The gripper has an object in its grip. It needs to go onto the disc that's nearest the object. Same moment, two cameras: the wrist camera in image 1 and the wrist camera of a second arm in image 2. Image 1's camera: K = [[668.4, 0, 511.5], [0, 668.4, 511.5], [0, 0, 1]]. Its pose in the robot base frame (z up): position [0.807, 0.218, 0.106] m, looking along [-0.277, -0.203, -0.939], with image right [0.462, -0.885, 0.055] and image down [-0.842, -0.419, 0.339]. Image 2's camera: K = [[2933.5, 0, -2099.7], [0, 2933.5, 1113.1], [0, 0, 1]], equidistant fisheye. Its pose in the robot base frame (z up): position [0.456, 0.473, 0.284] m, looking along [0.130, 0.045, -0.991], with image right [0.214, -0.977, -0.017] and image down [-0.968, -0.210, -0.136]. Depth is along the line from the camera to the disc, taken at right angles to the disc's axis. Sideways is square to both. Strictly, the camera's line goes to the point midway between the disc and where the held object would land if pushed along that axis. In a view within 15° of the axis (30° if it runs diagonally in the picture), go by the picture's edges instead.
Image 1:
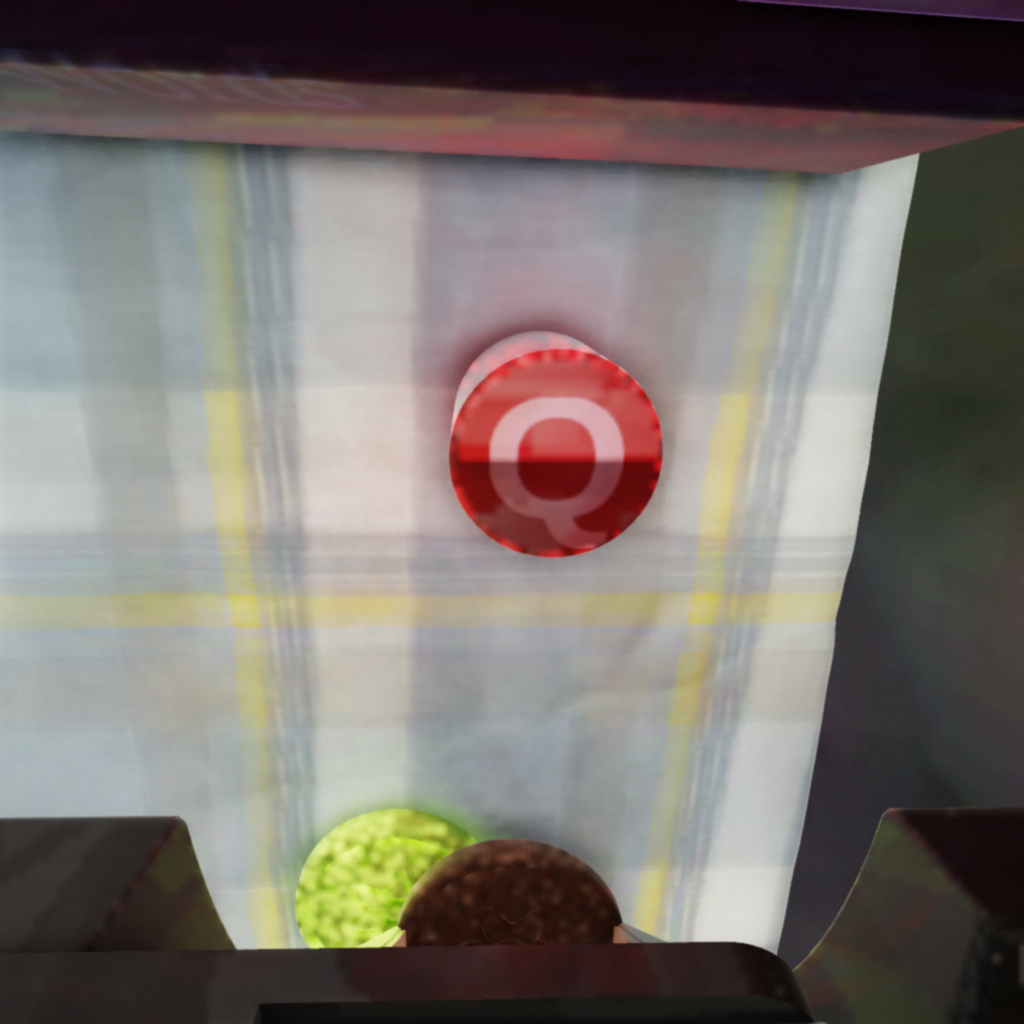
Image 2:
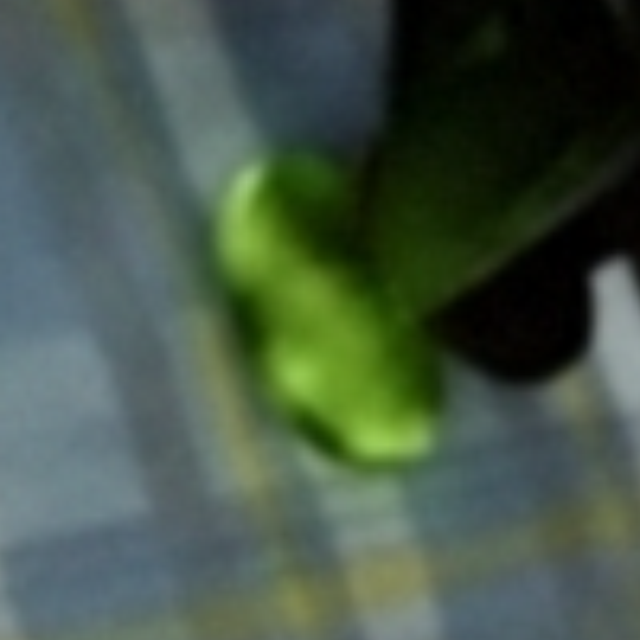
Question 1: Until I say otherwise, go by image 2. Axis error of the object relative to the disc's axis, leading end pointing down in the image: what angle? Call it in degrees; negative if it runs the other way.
13

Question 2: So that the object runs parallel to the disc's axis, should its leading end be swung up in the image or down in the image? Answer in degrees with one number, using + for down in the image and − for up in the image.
-13

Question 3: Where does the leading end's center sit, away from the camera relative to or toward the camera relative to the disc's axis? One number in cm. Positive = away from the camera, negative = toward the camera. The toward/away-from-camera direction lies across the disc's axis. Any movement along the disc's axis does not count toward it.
2.51
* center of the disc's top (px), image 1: (393, 912)
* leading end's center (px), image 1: (509, 932)
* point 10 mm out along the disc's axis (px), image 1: (388, 956)
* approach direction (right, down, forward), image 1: [-0.06, -0.34, 0.94]
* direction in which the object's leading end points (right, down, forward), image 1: [-0.04, -0.11, 0.99]
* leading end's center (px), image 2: (466, 261)
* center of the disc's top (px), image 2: (347, 303)
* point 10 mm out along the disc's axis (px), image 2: (391, 278)
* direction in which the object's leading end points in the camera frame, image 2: [0.09, 0.35, 0.93]
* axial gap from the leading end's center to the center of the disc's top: 0.68 cm
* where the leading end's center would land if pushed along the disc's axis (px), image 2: (437, 277)
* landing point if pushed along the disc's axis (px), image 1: (508, 904)

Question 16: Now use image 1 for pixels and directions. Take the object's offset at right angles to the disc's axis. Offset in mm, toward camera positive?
2.2 mm

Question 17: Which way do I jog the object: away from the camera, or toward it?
away

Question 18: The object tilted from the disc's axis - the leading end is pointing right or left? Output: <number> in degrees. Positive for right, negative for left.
1
